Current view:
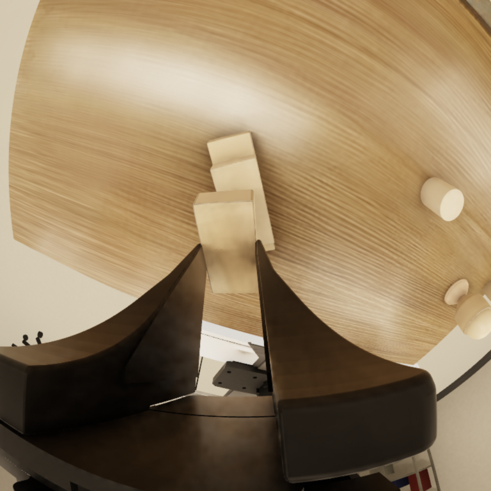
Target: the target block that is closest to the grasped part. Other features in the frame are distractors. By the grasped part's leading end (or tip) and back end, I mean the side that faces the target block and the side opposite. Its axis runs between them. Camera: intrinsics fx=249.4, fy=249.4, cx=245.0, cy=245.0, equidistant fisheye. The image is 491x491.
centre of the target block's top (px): (244, 208)
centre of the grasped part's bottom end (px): (231, 239)
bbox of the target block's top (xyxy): [208, 157, 275, 251]
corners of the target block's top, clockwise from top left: (208, 168), (256, 157), (275, 243), (233, 251)
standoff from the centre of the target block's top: 25 mm
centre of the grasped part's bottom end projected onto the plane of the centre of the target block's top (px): (233, 220)
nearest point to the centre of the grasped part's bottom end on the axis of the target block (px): (243, 225)

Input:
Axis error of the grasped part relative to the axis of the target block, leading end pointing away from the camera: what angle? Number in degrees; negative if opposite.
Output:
-3

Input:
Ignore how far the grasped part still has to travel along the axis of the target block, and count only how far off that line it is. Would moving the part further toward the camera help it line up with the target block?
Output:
Yes

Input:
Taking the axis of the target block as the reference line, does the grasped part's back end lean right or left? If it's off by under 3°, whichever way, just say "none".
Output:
none

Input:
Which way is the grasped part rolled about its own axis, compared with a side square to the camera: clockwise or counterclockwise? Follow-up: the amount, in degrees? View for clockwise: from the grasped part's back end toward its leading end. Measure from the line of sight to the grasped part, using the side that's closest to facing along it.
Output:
counterclockwise, 14°

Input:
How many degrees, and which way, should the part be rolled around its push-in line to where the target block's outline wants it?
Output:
9° counterclockwise.
